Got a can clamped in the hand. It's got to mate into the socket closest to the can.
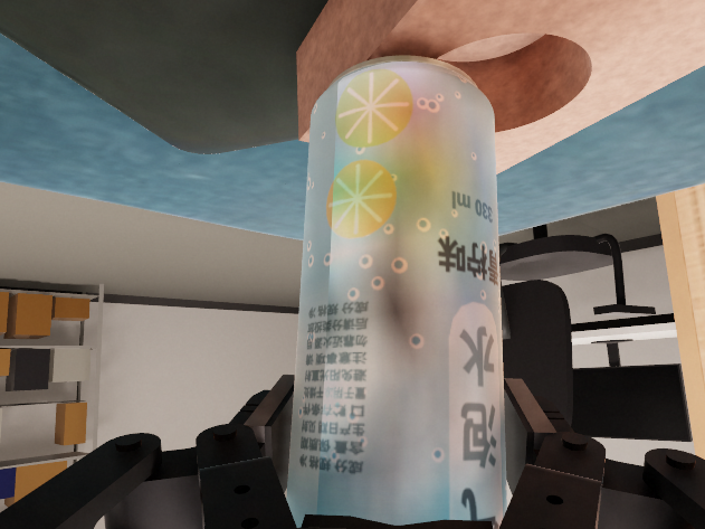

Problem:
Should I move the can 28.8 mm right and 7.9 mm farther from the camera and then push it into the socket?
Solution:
No. Swing the can's tail end 4° right and 4° farther from the camera, pivoting on its leading end. Then make that move, and slide it straight in.
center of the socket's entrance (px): (494, 92)
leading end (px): (401, 106)
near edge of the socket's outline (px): (499, 34)
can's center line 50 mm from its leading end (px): (398, 261)
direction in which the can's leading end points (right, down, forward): [0.03, -0.97, 0.23]
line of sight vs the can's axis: 57°
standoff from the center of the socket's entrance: 4.4 mm
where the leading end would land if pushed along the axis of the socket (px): (400, 92)
